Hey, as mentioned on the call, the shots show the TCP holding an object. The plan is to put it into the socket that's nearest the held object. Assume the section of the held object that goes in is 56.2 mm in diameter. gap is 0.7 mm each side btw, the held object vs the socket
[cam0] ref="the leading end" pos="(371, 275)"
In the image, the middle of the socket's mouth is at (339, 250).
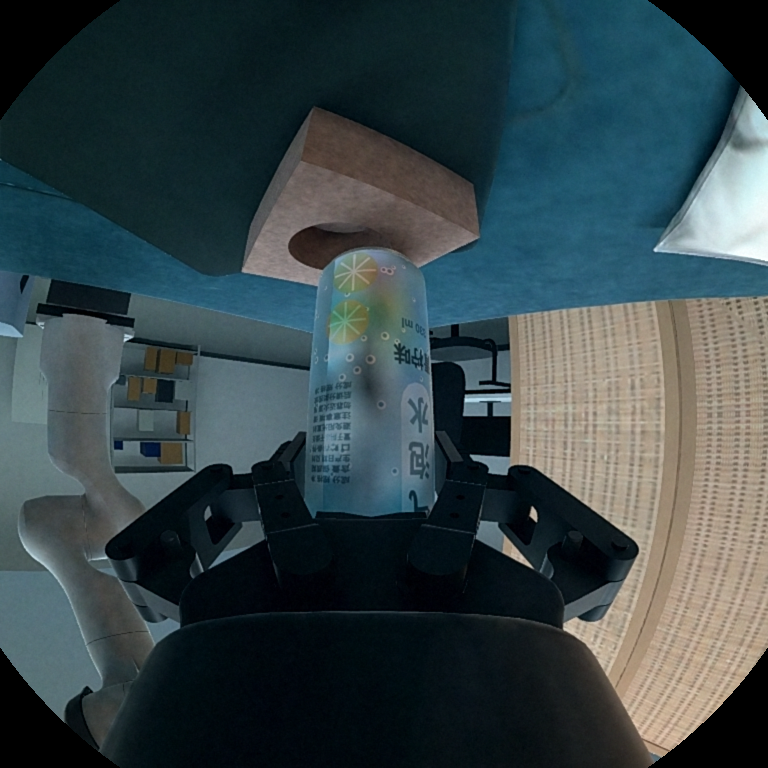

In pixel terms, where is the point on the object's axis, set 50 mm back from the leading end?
(369, 362)
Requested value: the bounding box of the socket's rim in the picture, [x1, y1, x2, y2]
[288, 222, 391, 272]
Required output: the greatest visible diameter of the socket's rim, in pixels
104 px
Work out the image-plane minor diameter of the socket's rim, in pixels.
50 px
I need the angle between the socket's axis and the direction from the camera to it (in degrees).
61.5°
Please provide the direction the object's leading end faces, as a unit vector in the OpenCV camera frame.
[0.00, -0.96, 0.29]
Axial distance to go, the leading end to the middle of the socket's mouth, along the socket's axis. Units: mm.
14.5 mm
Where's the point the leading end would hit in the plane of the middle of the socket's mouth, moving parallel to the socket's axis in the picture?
(372, 251)
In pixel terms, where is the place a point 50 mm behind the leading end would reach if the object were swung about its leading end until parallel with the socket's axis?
(368, 368)
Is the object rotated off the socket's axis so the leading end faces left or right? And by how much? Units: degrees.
Right, 0.3°
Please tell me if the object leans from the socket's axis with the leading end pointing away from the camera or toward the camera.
Away
